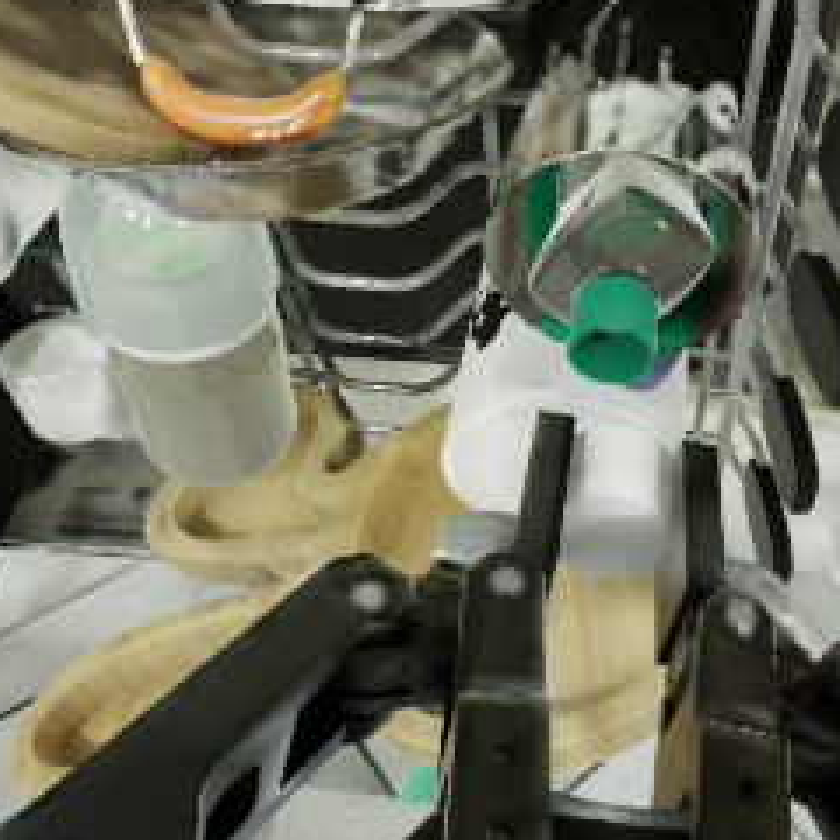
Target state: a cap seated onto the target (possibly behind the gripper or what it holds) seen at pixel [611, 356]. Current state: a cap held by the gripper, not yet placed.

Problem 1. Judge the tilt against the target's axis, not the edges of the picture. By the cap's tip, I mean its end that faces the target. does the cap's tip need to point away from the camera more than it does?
no
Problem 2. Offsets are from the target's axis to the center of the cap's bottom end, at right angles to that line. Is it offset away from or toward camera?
Toward
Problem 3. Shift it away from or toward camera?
Away
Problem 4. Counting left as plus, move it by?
2.3 mm
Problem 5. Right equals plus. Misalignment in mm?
2.3 mm
